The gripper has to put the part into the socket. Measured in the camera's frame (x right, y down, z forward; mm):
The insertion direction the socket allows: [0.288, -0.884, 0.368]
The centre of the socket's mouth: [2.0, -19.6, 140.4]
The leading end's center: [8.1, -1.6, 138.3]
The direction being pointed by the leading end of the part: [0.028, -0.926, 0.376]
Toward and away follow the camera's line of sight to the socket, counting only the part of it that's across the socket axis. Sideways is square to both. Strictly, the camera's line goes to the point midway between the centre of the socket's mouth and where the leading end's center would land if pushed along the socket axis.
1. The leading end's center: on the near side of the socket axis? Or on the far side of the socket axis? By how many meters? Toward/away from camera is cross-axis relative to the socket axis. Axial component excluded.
far side, 0.004 m
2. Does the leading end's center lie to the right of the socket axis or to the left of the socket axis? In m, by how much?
right, 0.011 m
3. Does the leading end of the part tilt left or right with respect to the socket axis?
left
